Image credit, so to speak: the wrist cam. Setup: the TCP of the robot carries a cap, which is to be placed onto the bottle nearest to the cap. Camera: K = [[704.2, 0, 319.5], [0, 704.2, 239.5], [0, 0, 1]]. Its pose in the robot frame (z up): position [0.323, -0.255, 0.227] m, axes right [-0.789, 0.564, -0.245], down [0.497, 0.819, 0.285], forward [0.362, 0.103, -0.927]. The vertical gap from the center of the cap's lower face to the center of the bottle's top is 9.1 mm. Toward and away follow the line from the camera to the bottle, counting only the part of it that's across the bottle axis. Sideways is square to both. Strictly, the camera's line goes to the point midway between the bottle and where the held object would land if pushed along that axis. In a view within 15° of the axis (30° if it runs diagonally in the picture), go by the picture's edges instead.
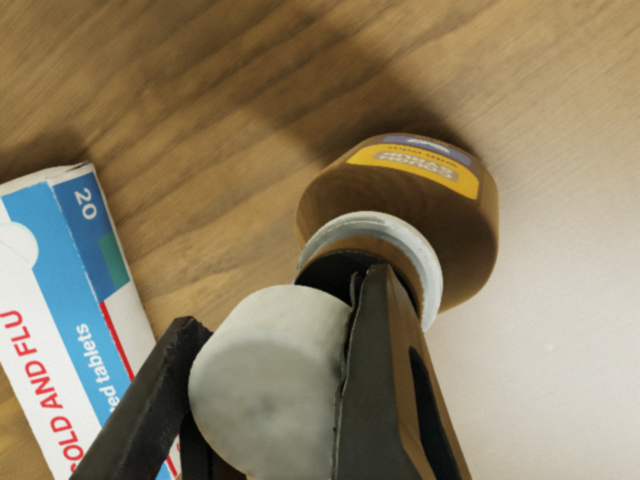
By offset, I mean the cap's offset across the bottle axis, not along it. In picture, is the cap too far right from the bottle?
No
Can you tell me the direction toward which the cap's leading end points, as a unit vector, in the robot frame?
[-0.08, -0.04, -1.00]
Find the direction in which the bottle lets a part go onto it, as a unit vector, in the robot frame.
[0.00, 0.00, -1.00]
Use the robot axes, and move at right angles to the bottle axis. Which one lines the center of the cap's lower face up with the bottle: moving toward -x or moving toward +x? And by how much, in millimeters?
-x, 9 mm
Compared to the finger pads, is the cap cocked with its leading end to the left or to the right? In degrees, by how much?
right, 2°
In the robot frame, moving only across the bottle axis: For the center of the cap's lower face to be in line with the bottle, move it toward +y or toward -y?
-y
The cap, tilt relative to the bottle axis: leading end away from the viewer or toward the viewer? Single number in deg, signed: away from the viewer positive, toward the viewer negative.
-5
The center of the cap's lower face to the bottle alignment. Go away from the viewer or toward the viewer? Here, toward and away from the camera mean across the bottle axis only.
toward
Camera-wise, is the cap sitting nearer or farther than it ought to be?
farther
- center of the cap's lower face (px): (301, 362)
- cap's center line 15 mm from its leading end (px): (272, 411)
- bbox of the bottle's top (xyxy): [286, 249, 420, 376]
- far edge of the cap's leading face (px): (269, 421)
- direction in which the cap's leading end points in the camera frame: [0.28, -0.36, 0.89]
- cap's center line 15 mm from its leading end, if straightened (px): (275, 405)
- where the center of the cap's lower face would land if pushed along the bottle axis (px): (314, 341)
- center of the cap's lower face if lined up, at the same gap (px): (341, 334)
